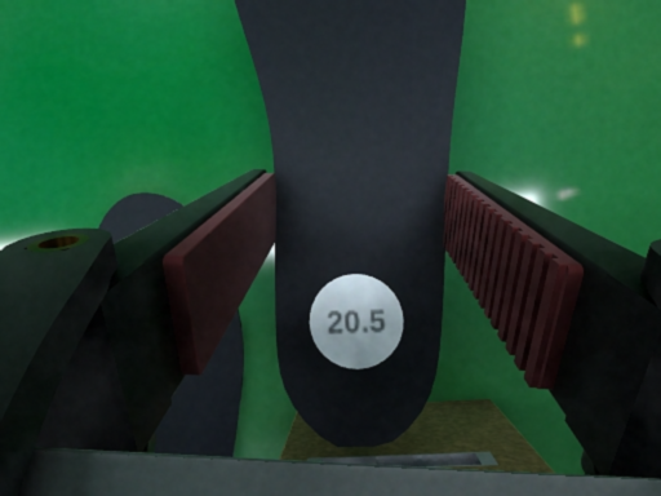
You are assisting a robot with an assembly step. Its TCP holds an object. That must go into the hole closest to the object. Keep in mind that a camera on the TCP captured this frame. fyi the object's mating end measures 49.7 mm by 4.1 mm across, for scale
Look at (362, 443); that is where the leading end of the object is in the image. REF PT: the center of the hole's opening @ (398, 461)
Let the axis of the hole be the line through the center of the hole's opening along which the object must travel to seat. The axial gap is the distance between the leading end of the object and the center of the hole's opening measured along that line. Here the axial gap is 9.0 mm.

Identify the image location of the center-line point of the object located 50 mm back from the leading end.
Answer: (351, 289)
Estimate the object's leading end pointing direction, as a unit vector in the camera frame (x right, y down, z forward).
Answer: [0.07, 1.00, 0.02]
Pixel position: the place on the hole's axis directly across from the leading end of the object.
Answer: (396, 434)
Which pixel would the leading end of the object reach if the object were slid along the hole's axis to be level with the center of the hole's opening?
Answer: (364, 471)
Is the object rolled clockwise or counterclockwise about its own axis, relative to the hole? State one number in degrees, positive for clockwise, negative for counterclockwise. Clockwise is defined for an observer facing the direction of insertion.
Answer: -1
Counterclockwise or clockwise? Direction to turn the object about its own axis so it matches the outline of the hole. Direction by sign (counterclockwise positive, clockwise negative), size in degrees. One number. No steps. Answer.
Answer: -1
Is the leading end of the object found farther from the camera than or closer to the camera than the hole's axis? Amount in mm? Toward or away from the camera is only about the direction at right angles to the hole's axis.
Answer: closer, 5.3 mm
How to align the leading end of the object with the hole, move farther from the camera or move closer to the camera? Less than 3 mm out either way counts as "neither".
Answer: farther
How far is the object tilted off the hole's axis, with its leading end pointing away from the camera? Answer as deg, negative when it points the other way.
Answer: 1
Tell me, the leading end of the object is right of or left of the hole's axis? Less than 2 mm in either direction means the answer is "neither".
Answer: left
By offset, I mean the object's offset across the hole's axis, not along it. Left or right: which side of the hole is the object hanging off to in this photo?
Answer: left
